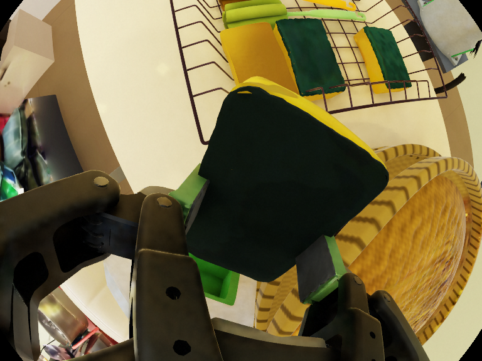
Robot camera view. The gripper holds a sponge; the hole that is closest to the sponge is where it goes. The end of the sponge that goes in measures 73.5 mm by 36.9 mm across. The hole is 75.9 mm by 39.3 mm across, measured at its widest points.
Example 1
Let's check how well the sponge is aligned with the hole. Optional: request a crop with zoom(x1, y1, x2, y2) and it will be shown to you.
zoom(60, 60, 360, 360)
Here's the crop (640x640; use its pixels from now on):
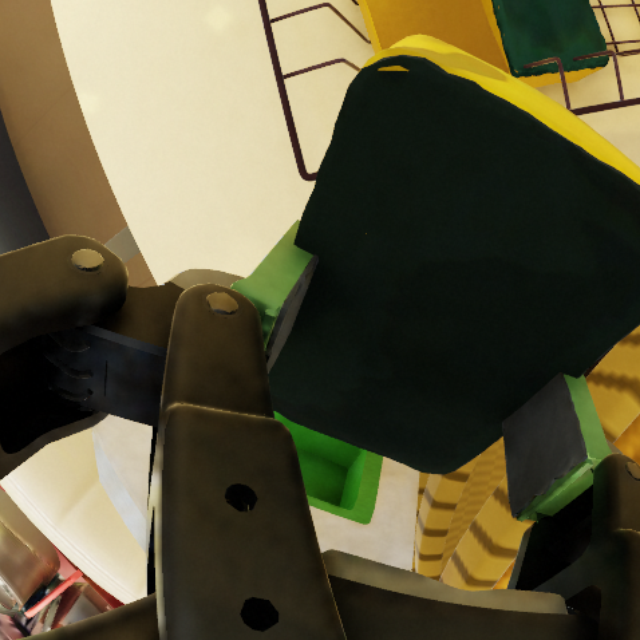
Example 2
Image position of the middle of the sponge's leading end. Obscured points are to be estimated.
[355, 400]
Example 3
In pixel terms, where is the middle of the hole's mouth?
[277, 439]
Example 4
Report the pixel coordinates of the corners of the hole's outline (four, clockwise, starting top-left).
[213, 370], [369, 440], [354, 512], [172, 431]
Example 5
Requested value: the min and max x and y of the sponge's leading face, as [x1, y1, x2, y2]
[259, 328, 445, 472]
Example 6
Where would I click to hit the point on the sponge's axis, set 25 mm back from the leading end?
[385, 361]
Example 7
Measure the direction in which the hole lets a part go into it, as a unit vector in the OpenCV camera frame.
[-0.42, 0.81, 0.41]
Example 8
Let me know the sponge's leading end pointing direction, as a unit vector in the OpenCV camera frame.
[-0.40, 0.70, 0.58]
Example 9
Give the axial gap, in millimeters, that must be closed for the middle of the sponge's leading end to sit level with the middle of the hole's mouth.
42.6 mm
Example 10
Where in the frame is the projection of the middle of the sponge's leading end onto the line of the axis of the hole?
[309, 372]
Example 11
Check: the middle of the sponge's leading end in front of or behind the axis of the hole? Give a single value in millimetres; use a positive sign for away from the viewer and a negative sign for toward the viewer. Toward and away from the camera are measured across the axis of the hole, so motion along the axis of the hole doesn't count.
-1.3
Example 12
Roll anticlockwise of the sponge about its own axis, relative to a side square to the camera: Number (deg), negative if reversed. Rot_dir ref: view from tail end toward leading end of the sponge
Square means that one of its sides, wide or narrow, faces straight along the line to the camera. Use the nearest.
17
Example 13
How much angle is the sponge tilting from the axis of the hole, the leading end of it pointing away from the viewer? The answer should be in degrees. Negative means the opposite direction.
12
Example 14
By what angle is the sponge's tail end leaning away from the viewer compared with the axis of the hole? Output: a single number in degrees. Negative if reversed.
-12
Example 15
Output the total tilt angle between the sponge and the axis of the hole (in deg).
12
